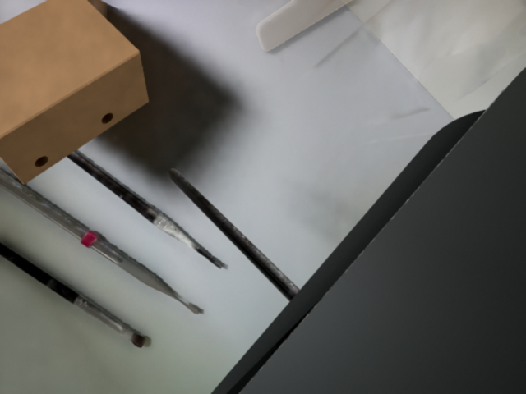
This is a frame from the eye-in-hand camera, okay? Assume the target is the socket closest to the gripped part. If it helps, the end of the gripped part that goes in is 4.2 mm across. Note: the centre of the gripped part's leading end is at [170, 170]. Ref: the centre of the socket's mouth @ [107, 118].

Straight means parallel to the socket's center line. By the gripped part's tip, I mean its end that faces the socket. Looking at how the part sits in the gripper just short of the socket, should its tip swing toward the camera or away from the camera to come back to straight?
Its tip should swing 11° toward the camera.
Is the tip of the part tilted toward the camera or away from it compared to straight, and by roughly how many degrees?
Away from the camera, 11°
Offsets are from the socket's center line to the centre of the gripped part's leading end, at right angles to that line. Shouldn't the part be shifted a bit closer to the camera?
No
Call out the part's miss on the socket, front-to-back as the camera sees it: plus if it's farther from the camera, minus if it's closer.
-5 mm
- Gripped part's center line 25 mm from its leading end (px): [215, 216]
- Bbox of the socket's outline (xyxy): [101, 113, 113, 123]
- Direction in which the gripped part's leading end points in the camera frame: [-0.68, -0.62, 0.39]
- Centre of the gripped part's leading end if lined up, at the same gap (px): [167, 180]
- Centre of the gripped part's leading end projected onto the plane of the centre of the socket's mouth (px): [108, 107]
